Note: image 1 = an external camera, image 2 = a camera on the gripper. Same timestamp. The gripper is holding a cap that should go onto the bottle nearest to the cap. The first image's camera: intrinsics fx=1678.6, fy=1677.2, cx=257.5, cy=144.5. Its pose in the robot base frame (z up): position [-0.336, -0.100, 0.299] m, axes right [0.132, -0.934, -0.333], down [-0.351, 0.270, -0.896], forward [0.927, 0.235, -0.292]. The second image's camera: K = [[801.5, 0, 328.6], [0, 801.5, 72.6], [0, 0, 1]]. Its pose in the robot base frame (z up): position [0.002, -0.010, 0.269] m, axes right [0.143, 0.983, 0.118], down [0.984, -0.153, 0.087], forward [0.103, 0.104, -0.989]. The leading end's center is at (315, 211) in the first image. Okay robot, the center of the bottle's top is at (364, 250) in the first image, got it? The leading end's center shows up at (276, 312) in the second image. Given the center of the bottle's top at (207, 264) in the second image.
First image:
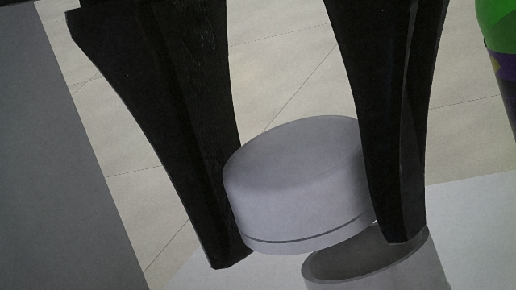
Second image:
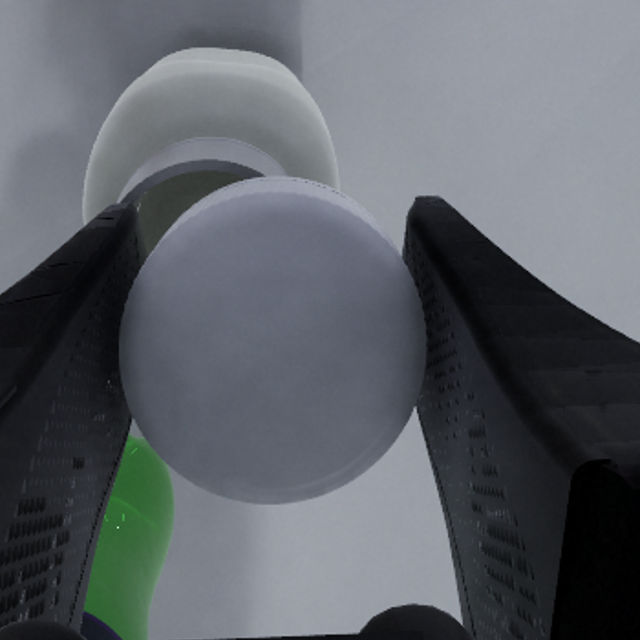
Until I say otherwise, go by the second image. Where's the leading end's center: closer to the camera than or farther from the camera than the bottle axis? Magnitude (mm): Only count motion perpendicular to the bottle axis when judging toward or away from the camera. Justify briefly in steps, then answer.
The second image: leading end at (276, 312), bottle at (207, 264)
The first image: leading end at (315, 211), bottle at (364, 250)
Let g be the gap along the axis, d the offset away from the second image's camera, and s the offset to the right in the second image
s ≈ 10.1 mm
In the second image it looks 5.9 mm out along the axis: 0.32 g + 0.94 d - 0.12 s = 5.9
In the first image it looks 13.2 mm out along the axis: 0.93 g + 0.35 d + 0.12 s = 13.2
Solving: g = 11.5 mm, d = 3.6 mm
Answer: 3.6 mm farther

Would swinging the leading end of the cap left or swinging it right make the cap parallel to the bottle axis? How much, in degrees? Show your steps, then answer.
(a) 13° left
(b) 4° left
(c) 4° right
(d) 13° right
Leading end at (276, 312)
10 mm back along its center line: (275, 332)
If it were straight, that would be at (280, 341)
The difference has a component of 5.1 px left
At about 7.64 px/mm, that's 5.1 / 7.64 = 0.7 mm
Its back end leans asin(0.7 / 10) = 4° that way, so its leading end points right
Answer: b

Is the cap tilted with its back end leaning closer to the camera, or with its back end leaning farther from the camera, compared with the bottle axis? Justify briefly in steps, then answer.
If it were straight, the cap would be seen about 22° from end-on
It's seen about 15° from end-on
Its back end leans 22 - 15 = 7° closer to the camera, so its leading end points farther from the camera
Answer: closer
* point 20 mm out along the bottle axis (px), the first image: (338, 178)
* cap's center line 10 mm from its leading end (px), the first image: (303, 177)
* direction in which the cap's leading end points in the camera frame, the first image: [0.30, 0.86, 0.42]
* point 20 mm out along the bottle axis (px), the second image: (202, 314)
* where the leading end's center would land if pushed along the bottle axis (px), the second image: (272, 284)
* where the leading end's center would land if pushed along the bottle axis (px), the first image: (329, 252)

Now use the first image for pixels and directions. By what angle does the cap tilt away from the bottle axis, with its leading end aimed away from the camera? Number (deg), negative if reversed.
8

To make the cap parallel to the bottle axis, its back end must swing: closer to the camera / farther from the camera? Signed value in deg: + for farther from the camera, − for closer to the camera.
8
